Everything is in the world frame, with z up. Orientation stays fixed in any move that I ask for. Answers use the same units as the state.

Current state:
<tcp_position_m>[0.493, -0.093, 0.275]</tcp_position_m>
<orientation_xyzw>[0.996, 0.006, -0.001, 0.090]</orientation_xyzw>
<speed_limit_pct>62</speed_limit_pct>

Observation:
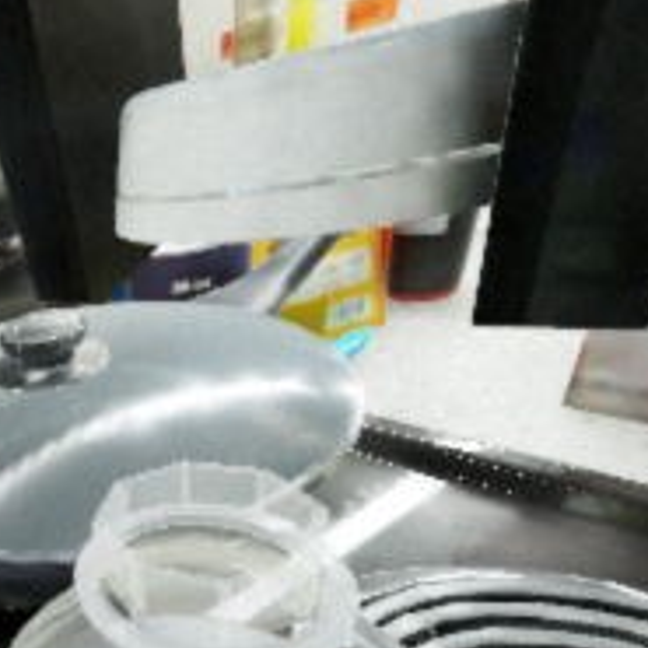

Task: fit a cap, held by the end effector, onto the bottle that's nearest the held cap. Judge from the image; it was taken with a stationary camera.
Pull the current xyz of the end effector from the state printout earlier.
[0.493, -0.093, 0.275]
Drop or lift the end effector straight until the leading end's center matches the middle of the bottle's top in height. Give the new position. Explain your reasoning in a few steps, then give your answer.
Now at [0.493, -0.093, 0.275]
Move by [0.000, 0.000, -0.032]
x: 0.493 + 0.000 = 0.493
y: -0.093 + 0.000 = -0.093
z: 0.275 - 0.032 = 0.243
Final answer: [0.493, -0.093, 0.243]
